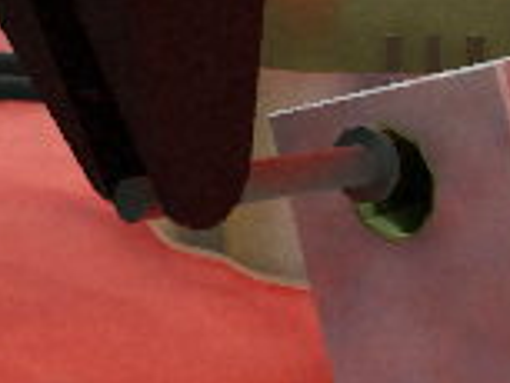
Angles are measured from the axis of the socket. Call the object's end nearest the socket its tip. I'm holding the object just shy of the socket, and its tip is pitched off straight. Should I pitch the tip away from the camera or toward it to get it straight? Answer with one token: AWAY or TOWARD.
TOWARD
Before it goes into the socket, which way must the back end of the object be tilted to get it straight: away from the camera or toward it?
The back end must be tilted 2° away from the camera.
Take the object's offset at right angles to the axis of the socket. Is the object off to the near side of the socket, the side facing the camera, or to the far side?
near
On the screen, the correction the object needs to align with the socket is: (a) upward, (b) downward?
(b) downward
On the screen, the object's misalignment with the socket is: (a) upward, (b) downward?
(a) upward
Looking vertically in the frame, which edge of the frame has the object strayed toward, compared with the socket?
The top edge
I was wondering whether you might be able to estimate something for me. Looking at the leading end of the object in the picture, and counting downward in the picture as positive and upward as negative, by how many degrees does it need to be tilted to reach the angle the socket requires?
-4°
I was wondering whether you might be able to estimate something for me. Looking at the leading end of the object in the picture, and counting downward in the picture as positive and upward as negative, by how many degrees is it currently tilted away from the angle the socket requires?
+4°
